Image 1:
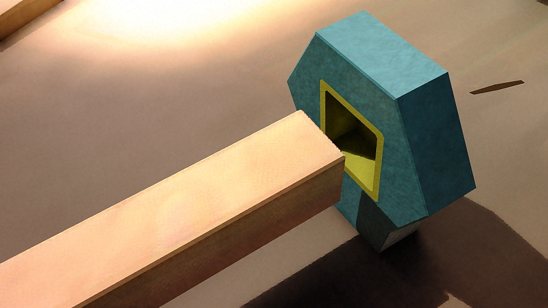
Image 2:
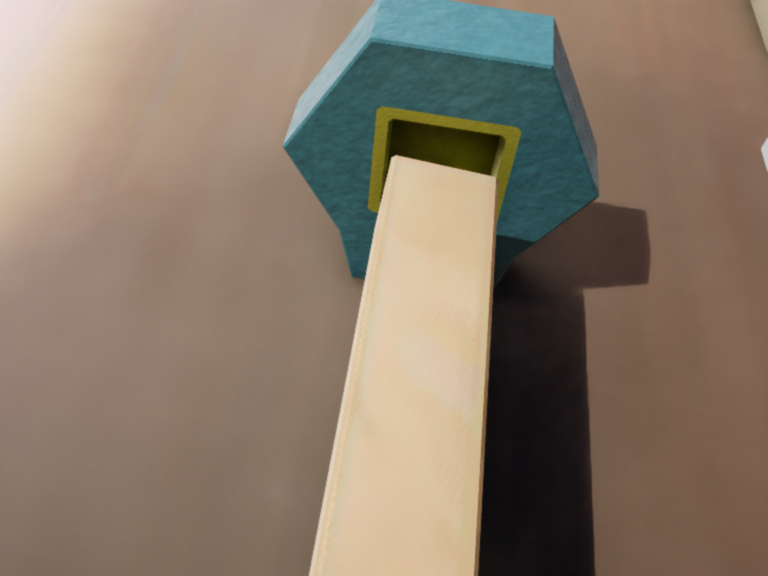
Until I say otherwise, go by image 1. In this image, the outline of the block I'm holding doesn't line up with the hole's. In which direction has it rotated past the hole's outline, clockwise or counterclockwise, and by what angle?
Clockwise, 5°.

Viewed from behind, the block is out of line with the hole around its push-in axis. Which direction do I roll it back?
Counterclockwise
